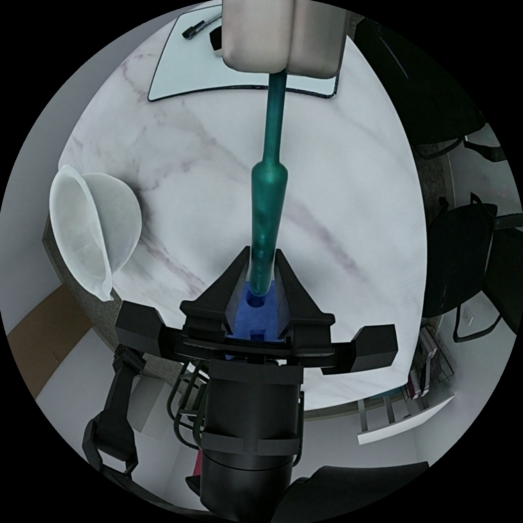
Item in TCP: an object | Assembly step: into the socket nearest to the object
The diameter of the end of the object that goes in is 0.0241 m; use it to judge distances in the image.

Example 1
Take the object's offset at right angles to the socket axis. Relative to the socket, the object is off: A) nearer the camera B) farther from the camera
B
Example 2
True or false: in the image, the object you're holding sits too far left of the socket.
False
